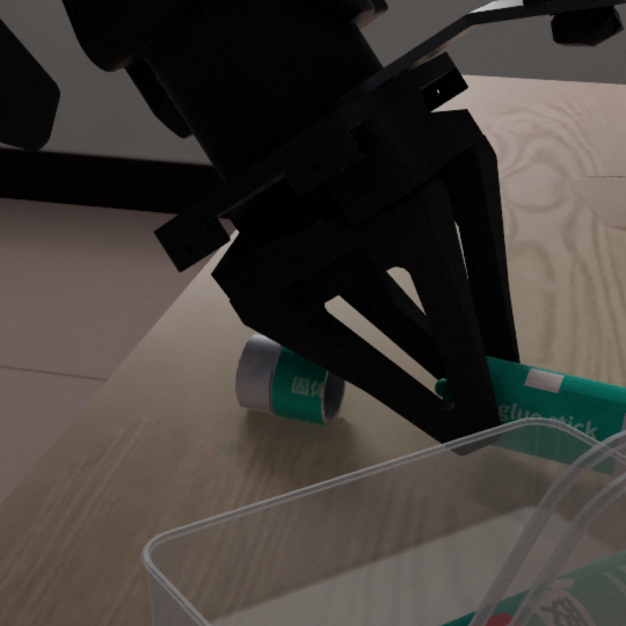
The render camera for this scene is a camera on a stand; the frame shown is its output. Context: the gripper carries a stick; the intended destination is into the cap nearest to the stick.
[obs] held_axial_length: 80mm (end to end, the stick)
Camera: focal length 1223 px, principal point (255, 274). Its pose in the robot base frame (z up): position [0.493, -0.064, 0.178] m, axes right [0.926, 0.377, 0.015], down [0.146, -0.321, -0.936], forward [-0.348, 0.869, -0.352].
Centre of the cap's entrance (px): (334, 386)
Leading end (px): (435, 386)
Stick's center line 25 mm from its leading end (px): (518, 405)
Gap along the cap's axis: 31.8 mm
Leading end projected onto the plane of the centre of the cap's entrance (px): (333, 367)

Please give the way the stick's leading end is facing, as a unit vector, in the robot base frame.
[-1.00, 0.03, 0.04]

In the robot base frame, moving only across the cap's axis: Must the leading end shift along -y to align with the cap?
No

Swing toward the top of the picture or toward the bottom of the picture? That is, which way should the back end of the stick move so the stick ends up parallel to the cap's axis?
Up

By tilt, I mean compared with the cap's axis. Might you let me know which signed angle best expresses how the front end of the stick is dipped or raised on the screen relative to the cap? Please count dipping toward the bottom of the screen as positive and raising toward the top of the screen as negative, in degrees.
-3°

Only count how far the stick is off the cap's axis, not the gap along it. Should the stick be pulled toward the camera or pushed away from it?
pushed

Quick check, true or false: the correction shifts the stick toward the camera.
False

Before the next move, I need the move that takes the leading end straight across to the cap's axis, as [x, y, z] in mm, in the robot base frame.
[0.0, 1.9, -7.3]
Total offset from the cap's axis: 7.5 mm
